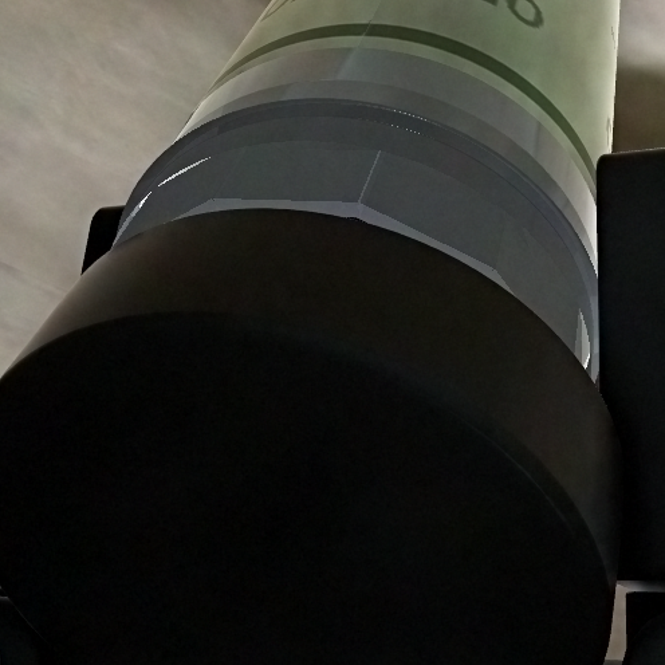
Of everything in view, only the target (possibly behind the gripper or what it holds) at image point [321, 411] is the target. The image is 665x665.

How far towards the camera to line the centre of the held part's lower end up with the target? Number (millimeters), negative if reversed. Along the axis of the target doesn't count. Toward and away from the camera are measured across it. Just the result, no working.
1.8

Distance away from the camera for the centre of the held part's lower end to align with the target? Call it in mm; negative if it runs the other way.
-1.8

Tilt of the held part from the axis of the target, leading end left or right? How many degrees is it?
Right, 3°

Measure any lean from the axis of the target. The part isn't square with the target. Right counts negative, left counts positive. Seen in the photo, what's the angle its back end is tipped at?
3°

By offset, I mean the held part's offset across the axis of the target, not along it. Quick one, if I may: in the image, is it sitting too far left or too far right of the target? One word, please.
right

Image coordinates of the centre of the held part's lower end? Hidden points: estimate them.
[328, 453]

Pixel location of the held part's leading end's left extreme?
[48, 347]

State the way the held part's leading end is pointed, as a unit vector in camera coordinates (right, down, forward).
[0.18, -0.51, 0.84]

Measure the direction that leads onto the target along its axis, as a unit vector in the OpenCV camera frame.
[0.13, -0.52, 0.85]

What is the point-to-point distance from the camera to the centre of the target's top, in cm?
10.3 cm

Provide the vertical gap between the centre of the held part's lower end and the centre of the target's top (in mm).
2.5 mm

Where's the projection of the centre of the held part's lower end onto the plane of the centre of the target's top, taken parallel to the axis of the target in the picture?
[335, 432]
